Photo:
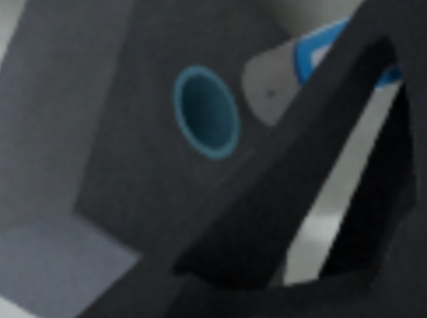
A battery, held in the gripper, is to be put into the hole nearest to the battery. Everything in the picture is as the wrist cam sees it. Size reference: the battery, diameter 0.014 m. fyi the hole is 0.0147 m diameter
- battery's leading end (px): [260, 94]
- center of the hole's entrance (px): [207, 111]
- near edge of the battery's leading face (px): [240, 102]
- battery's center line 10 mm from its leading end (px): [301, 78]
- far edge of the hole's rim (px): [229, 103]
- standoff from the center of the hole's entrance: 6.1 mm
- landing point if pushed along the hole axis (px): [236, 103]

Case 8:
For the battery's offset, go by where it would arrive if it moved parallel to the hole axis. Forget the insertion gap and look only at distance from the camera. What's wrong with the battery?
Too far from the camera.
